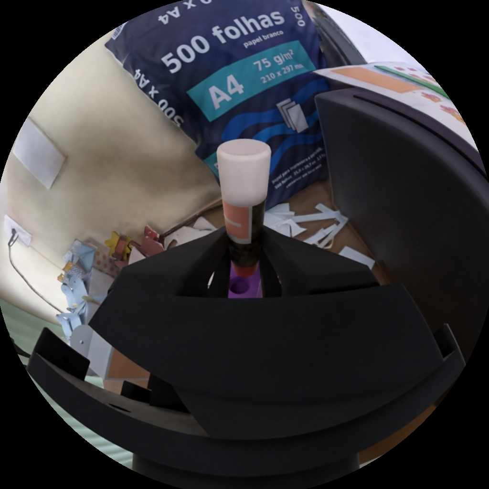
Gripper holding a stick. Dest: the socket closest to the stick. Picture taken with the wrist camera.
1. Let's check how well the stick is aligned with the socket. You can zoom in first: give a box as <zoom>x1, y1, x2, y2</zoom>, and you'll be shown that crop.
<zoom>180, 170, 320, 310</zoom>
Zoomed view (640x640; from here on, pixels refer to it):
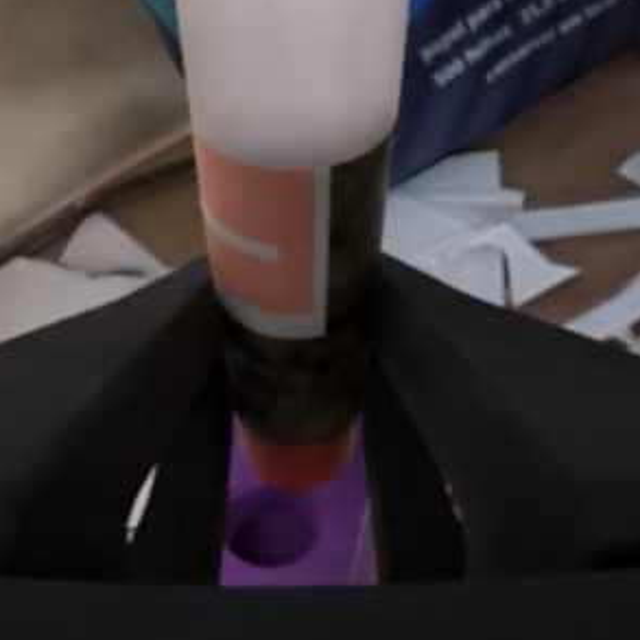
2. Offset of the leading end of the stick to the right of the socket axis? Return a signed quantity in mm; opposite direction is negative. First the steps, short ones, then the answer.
Leading end at (297, 442), socket at (269, 518)
Gap along the axis ≈ 28.2 mm
Pushed straight in, it lands at (299, 506)
Its miss has a component of 31.3 px to the right
Scale that way ≈ 5.53 px/mm
Offset = 31.3 / 5.53 = 5.7 mm
Answer: 5.7
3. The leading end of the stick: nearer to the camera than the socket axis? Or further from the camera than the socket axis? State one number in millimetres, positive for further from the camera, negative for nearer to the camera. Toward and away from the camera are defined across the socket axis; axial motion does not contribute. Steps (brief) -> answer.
Leading end at (297, 442), socket at (269, 518)
Gap along the axis ≈ 28.2 mm
Pushed straight in, it lands at (299, 506)
Its miss has a component of 9.1 px further from the camera
Scale that way ≈ 5.17 px/mm
Offset = 9.1 / 5.17 = 1.8 mm
Answer: 1.8
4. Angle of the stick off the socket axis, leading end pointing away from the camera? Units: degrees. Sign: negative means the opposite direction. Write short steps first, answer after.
Leading end at (297, 442)
50 mm back along its center line: (295, 198)
If it were straight, that would be at (290, 224)
The difference has a component of 25.7 px further from the camera
At about 7.72 px/mm, that's 25.7 / 7.72 = 3.3 mm
Its tail end leans asin(3.3 / 50) = 4° that way, so its leading end points nearer to the camera
Answer: -4
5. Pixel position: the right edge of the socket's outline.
(321, 513)
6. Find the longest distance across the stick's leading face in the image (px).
113
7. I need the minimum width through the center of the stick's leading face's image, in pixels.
98
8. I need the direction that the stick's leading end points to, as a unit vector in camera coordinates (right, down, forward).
[0.01, 0.58, 0.81]
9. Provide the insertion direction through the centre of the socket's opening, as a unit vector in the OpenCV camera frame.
[0.02, 0.53, 0.85]
